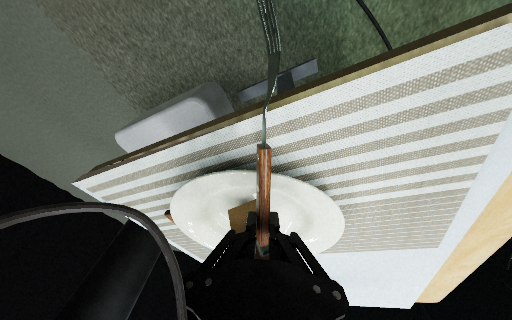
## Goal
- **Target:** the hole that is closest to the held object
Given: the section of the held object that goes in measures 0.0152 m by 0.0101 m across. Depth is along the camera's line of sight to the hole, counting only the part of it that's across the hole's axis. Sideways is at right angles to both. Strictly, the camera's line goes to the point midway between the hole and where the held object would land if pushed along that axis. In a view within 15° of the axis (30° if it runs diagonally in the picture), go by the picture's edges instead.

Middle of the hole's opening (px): (263, 246)
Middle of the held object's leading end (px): (262, 241)
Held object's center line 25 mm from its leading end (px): (262, 222)
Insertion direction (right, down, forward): [0.24, 0.75, 0.62]
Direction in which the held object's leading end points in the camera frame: [0.00, 0.91, 0.41]
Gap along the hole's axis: 4 mm
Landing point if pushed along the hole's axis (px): (263, 243)
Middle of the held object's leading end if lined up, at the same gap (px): (262, 244)
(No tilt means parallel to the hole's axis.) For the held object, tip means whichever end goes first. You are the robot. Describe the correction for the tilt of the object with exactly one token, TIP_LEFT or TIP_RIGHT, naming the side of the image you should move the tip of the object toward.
TIP_RIGHT
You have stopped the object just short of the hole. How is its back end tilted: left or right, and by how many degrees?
Right, 18°
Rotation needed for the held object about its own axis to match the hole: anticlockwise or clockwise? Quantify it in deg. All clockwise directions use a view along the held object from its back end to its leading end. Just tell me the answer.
1° anticlockwise
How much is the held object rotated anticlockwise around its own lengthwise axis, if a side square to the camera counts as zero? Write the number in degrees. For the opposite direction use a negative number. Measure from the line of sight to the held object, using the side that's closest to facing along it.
+16
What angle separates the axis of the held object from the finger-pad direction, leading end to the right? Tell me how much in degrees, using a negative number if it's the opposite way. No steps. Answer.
0
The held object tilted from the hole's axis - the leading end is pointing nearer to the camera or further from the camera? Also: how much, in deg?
9° nearer
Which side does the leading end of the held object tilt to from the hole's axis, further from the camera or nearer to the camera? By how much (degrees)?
9° nearer
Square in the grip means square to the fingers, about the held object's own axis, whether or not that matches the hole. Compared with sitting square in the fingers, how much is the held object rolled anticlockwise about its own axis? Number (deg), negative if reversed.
+16
